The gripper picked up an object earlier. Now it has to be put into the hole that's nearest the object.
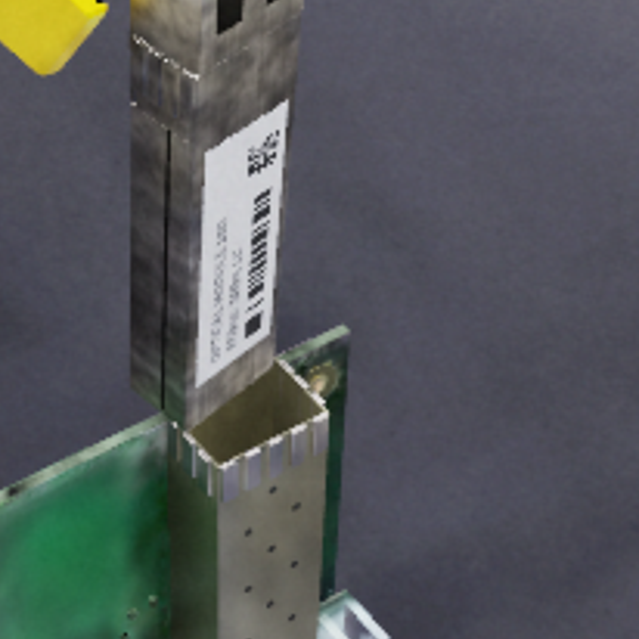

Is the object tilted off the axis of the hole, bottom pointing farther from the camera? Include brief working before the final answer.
If it were straight, the object would be seen about 44° from end-on
It's seen about 42° from end-on
Its back end leans 44 - 42 = 2° closer to the camera, so its bottom points farther from the camera
Answer: yes
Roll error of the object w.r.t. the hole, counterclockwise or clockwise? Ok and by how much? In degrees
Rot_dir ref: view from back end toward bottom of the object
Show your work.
Across its bottom, its midline runs from (173, 359) to (230, 401)
Matched to the hole, that would run from (179, 355) to (224, 405)
So it's rolled about 12° counterclockwise
Answer: 12 degrees counterclockwise
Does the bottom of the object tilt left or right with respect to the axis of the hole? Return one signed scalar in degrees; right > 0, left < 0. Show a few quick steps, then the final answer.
Bottom at (201, 380)
30 mm back along its center line: (210, 169)
If it were straight, that would be at (199, 160)
The difference has a component of 11.5 px right
At about 10.53 px/mm, that's 11.5 / 10.53 = 1.1 mm
Its back end leans asin(1.1 / 30) = 2° that way, so its bottom points left
Answer: -2
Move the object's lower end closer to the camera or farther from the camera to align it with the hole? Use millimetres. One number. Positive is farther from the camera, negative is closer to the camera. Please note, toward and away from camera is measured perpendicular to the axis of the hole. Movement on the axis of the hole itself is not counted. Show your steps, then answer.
Bottom at (201, 380), hole at (247, 410)
Gap along the axis ≈ 6.3 mm
Pushed straight in, it lands at (202, 421)
Its miss has a component of 10.0 px closer to the camera
Scale that way ≈ 6.78 px/mm
Offset = 10.0 / 6.78 = 1.5 mm
Answer: +1.5
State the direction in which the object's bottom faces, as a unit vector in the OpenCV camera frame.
[-0.07, 0.72, 0.69]
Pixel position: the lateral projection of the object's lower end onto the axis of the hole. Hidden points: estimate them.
(248, 370)
